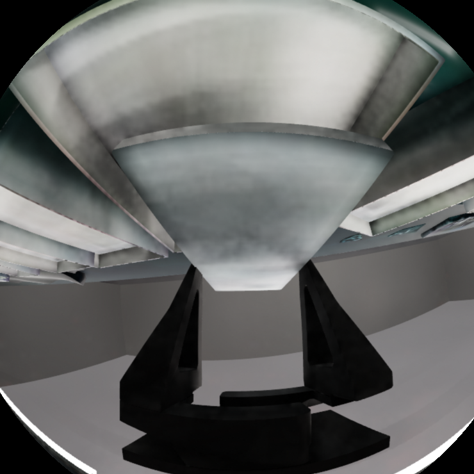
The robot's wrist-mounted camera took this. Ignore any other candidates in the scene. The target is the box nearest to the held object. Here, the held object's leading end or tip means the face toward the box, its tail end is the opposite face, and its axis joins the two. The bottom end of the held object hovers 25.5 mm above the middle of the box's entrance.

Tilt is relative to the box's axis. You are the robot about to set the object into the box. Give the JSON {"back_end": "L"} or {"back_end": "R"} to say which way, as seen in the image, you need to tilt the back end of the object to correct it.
{"back_end": "R"}

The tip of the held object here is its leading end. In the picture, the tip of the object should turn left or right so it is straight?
left

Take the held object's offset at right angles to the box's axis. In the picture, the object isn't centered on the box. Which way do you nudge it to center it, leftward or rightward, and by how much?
Leftward, 5.8 mm

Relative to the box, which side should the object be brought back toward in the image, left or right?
Left

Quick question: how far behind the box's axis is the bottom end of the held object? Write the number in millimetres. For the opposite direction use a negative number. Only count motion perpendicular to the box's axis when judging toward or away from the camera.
18.0

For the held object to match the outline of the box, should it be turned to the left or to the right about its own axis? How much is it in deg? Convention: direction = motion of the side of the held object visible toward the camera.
right, 3.0°

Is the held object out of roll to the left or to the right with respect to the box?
left

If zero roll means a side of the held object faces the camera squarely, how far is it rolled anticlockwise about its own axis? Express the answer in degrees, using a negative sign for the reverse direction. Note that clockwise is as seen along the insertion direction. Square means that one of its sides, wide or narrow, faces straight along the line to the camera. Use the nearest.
-1.5

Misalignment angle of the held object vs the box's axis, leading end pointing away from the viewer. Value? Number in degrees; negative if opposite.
7.8

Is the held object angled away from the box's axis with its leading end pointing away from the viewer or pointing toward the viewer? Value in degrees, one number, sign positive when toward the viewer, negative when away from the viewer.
-7.8
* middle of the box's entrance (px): (232,200)
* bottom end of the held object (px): (250,257)
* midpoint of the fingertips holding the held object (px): (250,264)
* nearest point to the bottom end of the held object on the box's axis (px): (238,250)
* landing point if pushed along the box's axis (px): (245,214)
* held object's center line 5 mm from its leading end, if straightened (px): (251,266)
